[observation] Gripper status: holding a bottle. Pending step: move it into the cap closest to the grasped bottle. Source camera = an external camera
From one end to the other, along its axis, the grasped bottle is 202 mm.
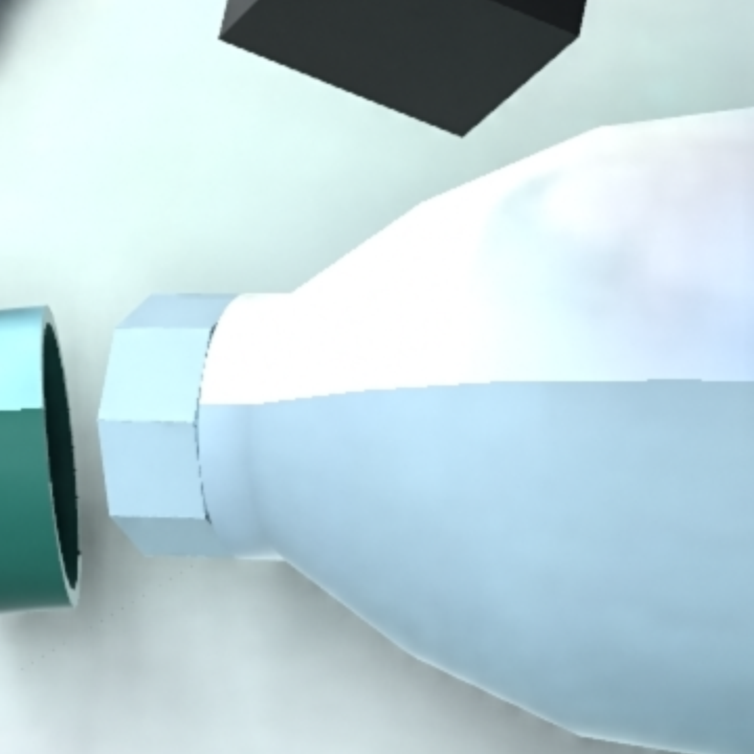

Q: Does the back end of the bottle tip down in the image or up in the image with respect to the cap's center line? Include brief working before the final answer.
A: Leading end at [147, 424]
50 mm back along its center line: [582, 432]
If it were straight, that would be at [601, 381]
The difference has a component of 49.1 px down in the image
At about 9.27 px/mm, that's 49.1 / 9.27 = 5.3 mm
Its back end leans asin(5.3 / 50) = 6° that way, so its leading end points up in the image
Answer: Down
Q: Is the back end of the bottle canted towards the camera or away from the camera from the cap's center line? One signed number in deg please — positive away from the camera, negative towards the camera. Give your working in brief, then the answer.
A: If it were straight, the bottle would be seen about 86° from end-on
It's seen about 68° from end-on
Its back end leans 86 - 68 = 18° towards the camera, so its leading end points away from the camera
Answer: -18
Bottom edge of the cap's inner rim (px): [73, 591]
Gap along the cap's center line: 10.3 mm
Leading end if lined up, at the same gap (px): [152, 447]
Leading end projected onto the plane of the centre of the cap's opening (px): [55, 433]
